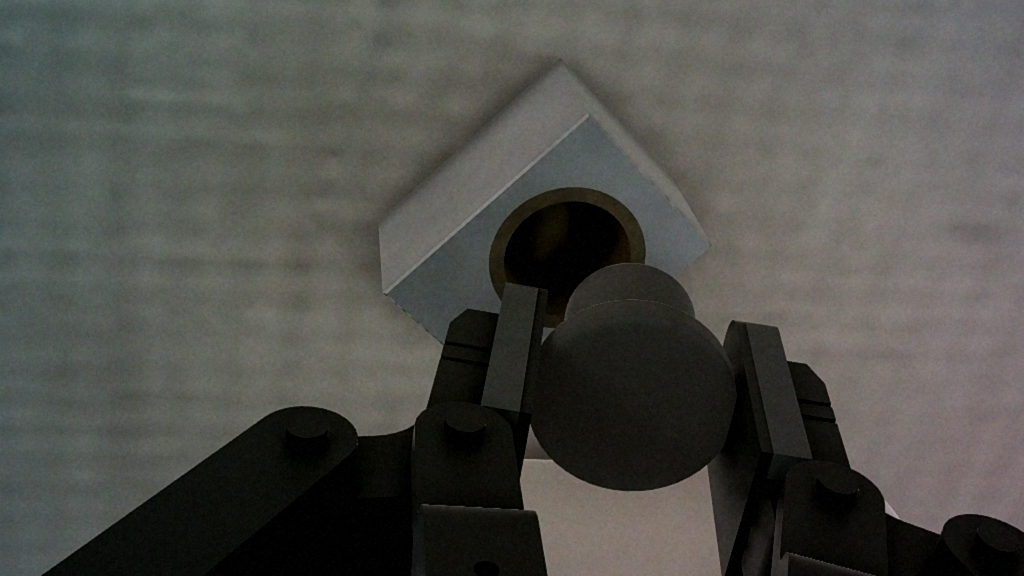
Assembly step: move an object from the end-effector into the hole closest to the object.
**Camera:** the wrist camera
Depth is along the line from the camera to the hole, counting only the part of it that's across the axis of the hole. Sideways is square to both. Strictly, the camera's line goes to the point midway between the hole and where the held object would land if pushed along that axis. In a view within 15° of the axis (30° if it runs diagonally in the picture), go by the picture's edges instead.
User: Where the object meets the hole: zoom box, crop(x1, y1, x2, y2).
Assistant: crop(420, 120, 790, 490)
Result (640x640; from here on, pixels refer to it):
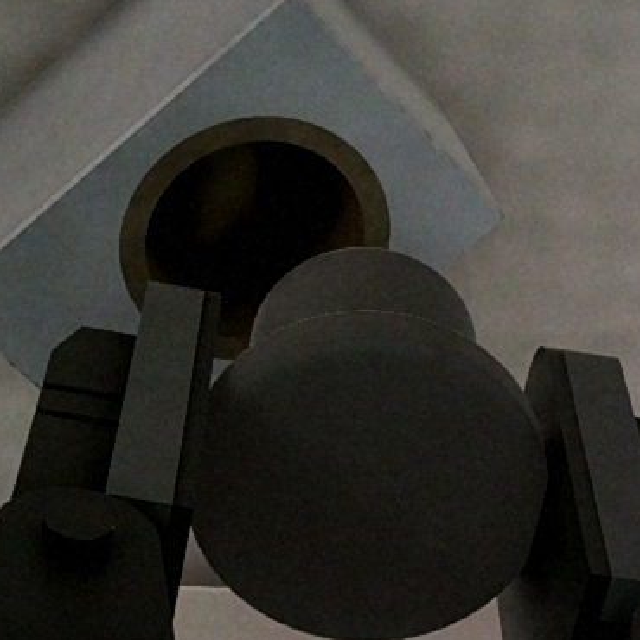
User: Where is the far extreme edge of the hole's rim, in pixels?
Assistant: [290, 330]
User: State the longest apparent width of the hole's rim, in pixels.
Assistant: 223 px
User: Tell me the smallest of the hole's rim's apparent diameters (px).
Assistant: 194 px
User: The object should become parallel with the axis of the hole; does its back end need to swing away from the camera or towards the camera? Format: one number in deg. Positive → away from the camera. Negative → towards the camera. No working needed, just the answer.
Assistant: 5
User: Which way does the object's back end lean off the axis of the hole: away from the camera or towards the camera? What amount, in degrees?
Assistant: towards, 5°
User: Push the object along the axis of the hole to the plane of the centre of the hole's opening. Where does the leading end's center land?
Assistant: [321, 242]
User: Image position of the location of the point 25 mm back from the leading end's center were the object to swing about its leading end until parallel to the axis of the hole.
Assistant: [423, 488]
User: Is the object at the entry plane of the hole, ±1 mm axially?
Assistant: no
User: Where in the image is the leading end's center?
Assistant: [362, 342]
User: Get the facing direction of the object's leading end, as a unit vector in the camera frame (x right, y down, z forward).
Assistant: [0.08, -0.45, 0.89]
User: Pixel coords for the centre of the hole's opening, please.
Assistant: [255, 242]
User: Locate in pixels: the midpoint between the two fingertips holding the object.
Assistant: [359, 445]
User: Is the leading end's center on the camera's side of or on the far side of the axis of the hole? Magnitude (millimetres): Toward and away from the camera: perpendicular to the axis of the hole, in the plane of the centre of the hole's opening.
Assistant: far side, 3 mm
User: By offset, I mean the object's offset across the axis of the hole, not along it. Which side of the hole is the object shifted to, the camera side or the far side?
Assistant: The far side, 3 mm.
